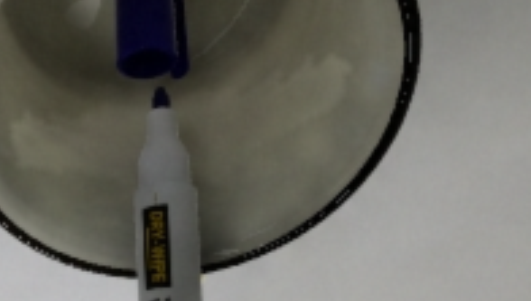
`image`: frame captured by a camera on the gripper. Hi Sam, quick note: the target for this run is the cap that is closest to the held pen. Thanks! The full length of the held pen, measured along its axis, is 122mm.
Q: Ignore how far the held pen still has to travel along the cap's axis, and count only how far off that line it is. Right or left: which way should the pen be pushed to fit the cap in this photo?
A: It should be pushed to the left.

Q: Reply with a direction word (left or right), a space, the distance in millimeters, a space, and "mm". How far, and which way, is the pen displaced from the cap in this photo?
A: right 3.1 mm
